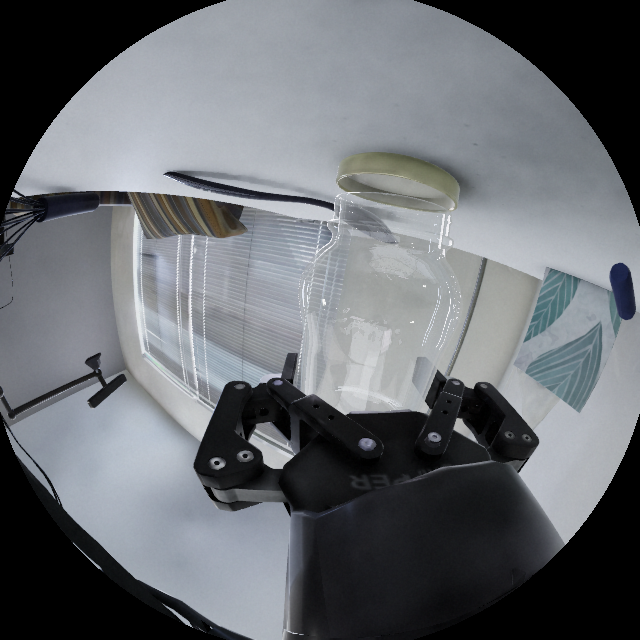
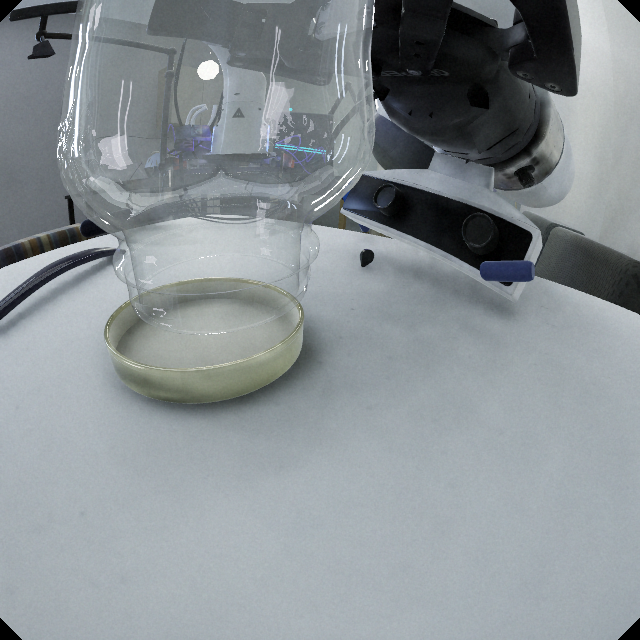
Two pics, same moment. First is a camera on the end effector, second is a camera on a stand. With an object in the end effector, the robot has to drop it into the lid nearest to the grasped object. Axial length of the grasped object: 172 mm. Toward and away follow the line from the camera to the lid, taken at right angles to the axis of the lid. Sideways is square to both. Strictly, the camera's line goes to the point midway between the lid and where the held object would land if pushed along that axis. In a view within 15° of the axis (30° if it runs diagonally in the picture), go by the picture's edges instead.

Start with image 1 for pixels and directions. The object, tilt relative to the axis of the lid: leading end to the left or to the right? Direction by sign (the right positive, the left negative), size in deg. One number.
-4
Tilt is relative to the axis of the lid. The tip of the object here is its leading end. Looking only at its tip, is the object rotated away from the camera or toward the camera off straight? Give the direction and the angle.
Toward the camera, 4°
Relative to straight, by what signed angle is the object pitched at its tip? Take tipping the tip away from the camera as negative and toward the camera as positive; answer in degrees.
+4°
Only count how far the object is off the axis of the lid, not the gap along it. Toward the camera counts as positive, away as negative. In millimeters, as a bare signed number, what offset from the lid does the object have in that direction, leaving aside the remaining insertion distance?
7.5
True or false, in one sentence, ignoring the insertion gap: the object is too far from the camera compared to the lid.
False, it is not too far from the camera.
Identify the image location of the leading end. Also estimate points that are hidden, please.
(393, 203)
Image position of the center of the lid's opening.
(396, 195)
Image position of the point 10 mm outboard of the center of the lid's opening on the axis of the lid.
(393, 212)
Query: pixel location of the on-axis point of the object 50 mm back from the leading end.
(381, 297)
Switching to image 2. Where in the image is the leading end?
(218, 284)
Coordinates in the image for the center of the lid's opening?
(202, 310)
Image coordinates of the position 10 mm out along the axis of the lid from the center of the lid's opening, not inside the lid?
(199, 280)
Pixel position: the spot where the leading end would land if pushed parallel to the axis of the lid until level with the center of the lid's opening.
(219, 303)
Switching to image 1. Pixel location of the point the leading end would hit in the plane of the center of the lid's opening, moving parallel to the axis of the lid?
(395, 191)
